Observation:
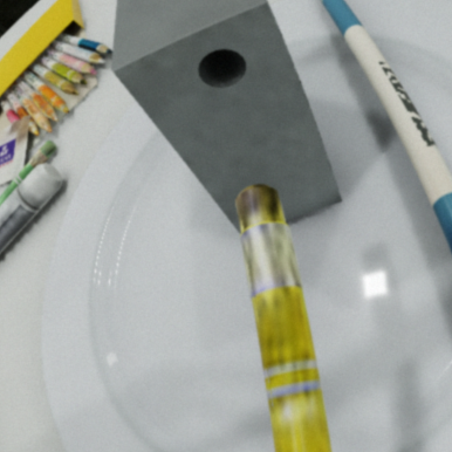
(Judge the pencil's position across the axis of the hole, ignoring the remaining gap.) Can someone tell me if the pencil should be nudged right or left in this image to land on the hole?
It should be nudged left.
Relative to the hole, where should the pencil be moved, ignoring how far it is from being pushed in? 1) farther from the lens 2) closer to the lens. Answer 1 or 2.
2
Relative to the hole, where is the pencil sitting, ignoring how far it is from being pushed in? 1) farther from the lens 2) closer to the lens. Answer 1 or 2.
1
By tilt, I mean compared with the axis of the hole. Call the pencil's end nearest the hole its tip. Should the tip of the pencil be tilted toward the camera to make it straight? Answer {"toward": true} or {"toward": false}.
{"toward": false}
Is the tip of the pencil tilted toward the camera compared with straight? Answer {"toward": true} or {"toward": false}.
{"toward": true}
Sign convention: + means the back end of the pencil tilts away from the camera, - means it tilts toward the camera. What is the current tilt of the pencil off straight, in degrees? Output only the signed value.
+7
